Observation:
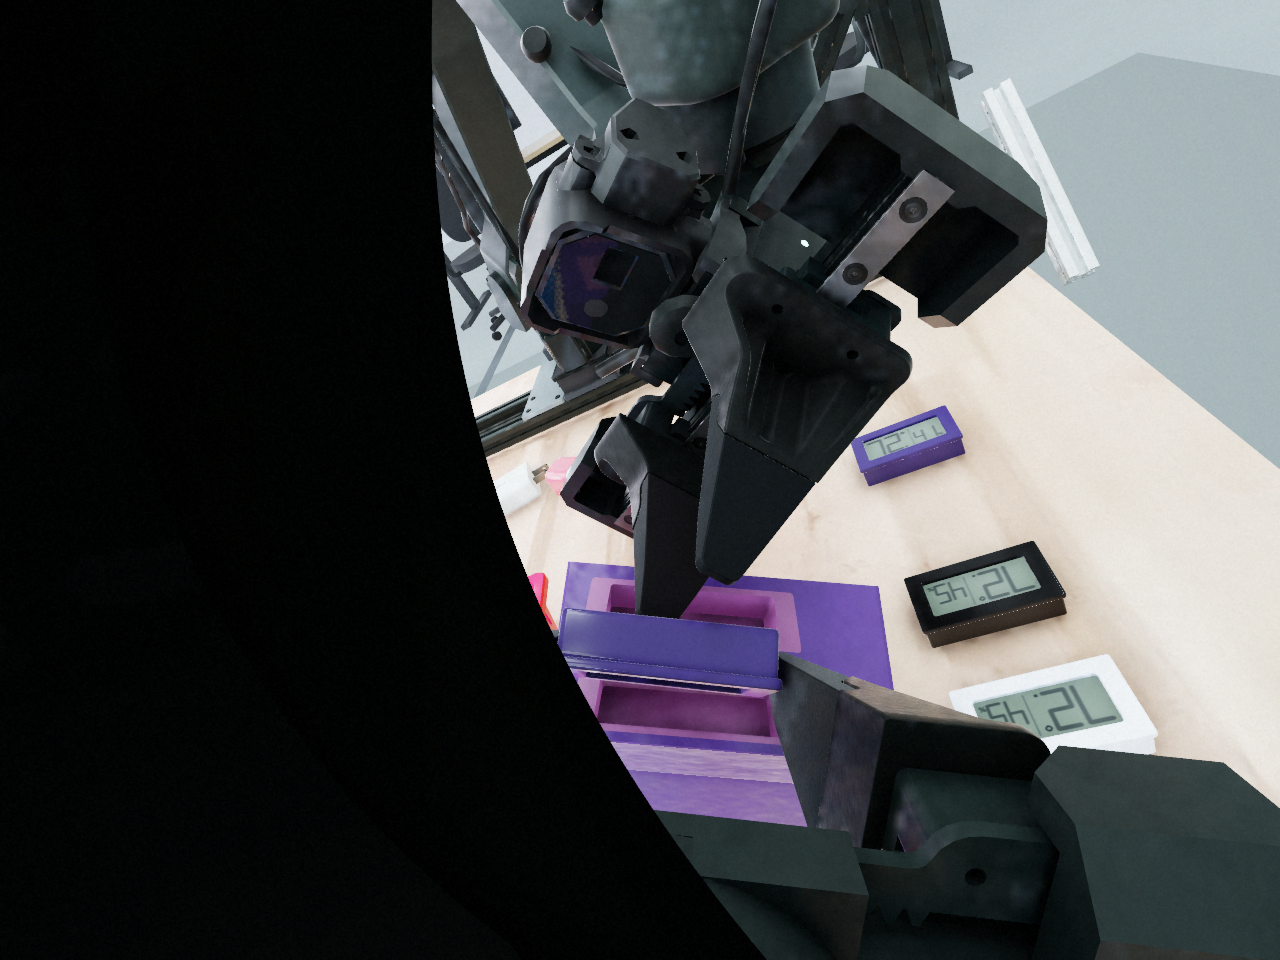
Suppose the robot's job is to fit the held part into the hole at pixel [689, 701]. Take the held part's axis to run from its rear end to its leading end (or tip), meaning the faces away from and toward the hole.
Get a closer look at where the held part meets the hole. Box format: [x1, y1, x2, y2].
[370, 450, 850, 930]
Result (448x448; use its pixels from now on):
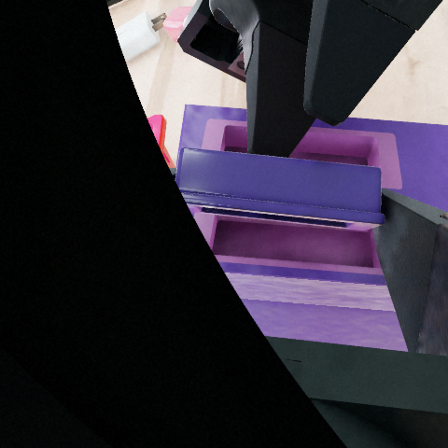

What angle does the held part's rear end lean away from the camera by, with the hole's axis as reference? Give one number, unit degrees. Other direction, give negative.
-13.7

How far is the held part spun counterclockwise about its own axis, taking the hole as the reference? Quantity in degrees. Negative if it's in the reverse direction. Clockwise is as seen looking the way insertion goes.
-1.8

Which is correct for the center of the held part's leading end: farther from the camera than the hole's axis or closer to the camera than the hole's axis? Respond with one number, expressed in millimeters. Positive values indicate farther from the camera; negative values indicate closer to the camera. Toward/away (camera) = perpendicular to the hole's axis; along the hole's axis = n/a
2.0

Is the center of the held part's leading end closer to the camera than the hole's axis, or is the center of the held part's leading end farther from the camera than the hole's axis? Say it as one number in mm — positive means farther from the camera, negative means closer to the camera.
2.0

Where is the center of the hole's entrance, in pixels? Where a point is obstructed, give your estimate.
(298, 234)

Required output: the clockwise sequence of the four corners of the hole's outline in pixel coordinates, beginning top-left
(213, 202), (383, 216), (386, 268), (208, 254)

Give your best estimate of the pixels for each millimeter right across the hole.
2.9

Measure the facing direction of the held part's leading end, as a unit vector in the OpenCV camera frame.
[0.01, 0.36, 0.93]

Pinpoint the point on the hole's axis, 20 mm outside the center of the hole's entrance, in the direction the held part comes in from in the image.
(304, 216)

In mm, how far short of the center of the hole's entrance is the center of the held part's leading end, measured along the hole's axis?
24.2 mm

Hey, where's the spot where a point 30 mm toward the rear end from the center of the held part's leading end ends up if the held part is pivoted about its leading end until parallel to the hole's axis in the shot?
(282, 159)

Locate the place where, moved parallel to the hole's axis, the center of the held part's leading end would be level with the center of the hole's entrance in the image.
(270, 220)

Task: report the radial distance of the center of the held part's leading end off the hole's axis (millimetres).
10.6 mm
